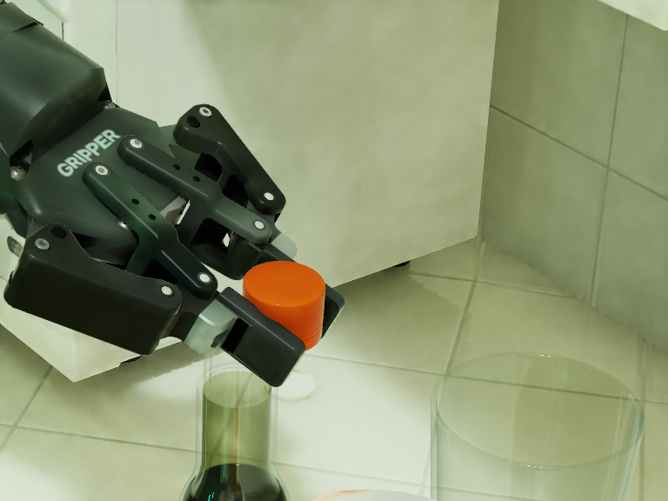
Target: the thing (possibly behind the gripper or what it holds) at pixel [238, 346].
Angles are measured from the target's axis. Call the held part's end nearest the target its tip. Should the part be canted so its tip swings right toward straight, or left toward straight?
Right

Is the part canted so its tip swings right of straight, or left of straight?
Left

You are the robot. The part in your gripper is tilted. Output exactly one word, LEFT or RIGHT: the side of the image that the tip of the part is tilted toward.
LEFT

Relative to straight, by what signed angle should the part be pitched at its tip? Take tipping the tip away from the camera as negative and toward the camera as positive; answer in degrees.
+4.4°

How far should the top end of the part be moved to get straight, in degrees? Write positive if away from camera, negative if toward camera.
+4.4°

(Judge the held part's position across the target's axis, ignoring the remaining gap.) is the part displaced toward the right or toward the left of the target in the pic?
toward the right

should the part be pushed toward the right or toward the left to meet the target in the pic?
toward the left

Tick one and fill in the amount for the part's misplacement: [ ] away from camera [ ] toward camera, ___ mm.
Away from camera, 1.8 mm
